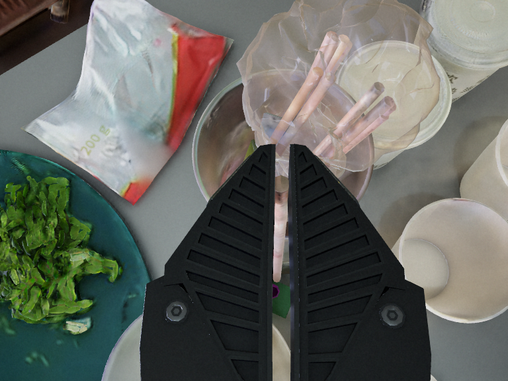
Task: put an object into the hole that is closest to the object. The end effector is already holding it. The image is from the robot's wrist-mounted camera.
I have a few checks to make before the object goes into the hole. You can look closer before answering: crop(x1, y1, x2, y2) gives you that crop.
crop(230, 230, 330, 330)
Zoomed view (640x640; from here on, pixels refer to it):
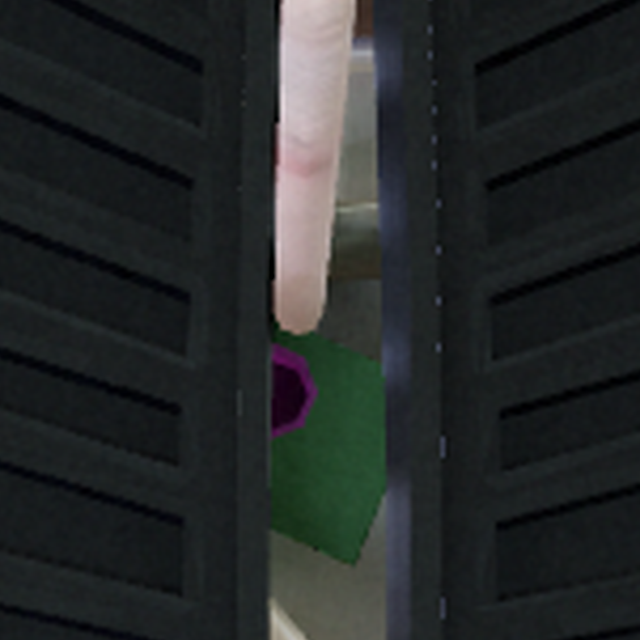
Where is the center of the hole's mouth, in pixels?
(269, 390)
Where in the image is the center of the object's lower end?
(298, 310)
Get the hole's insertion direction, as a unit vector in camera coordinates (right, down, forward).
[0.05, 0.25, 0.97]
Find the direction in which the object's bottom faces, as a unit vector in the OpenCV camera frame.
[0.04, 0.31, 0.95]
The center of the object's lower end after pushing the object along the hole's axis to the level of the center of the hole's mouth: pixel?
(298, 314)
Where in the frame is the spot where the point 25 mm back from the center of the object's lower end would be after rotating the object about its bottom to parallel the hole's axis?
(297, 296)
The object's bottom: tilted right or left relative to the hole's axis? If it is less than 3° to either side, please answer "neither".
neither
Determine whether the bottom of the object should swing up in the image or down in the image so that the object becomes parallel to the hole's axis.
Up
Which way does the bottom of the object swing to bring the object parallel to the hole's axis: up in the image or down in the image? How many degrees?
4° up
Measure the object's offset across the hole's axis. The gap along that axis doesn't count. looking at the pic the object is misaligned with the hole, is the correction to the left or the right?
to the left
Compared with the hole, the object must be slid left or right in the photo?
Left
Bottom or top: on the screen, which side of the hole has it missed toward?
top
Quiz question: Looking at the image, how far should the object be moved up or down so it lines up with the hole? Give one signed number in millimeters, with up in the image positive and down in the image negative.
-8.9 mm
